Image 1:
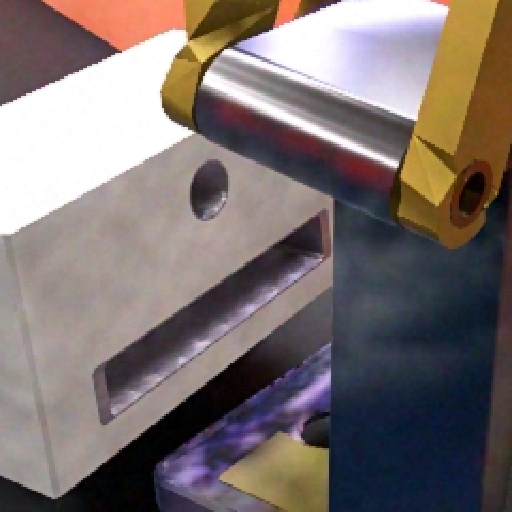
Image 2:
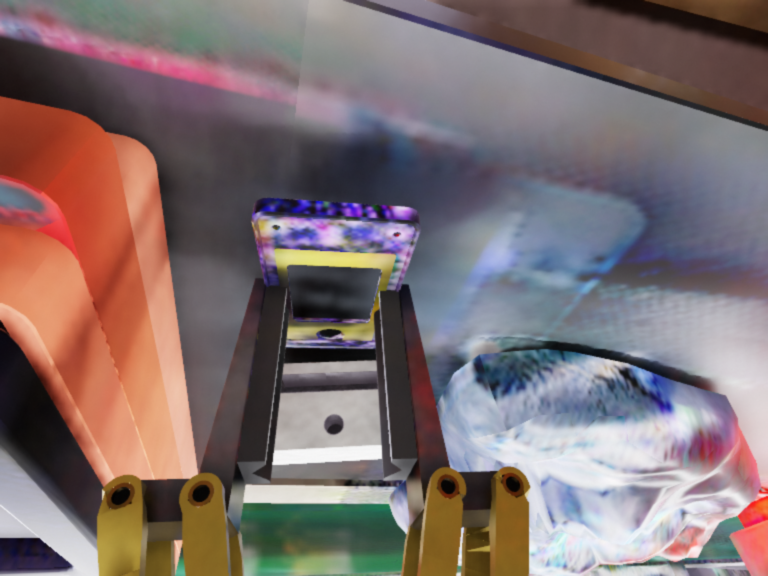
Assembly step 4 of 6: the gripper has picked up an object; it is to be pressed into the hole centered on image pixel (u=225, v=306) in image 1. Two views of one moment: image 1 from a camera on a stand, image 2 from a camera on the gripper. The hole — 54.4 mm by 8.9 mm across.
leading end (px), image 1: x=255, y=409
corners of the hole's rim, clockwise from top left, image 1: x=102, y=365, x=319, y=213, x=324, y=258, x=111, y=417
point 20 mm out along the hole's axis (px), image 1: x=327, y=335
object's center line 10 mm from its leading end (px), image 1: x=301, y=427
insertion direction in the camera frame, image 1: [-0.81, -0.12, 0.58]
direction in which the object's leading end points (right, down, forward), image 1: [-0.76, -0.13, 0.64]
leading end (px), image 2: x=329, y=342
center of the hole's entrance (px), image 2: x=333, y=381
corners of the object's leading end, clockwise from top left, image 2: x=281, y=336, x=376, y=338, x=376, y=349, x=280, y=347
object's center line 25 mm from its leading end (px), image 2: x=331, y=322
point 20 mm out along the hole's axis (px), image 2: x=332, y=367
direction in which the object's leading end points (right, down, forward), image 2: [-0.14, 0.50, 0.85]
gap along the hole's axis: 1.7 mm
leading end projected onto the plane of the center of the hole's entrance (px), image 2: x=329, y=344
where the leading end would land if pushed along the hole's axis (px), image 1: x=247, y=406
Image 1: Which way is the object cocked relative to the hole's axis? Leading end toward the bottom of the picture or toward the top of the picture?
up
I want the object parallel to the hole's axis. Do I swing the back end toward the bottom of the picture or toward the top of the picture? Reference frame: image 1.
up
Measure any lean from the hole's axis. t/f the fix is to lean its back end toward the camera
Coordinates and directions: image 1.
false
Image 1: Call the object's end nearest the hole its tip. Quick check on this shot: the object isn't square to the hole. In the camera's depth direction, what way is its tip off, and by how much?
Away from the camera, 4°
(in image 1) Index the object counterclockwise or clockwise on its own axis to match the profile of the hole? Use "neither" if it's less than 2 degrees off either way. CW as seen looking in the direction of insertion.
neither
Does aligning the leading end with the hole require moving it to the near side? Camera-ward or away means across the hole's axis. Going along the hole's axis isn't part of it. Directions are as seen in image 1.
yes
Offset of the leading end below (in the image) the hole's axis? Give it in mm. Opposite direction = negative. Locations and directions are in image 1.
14.3
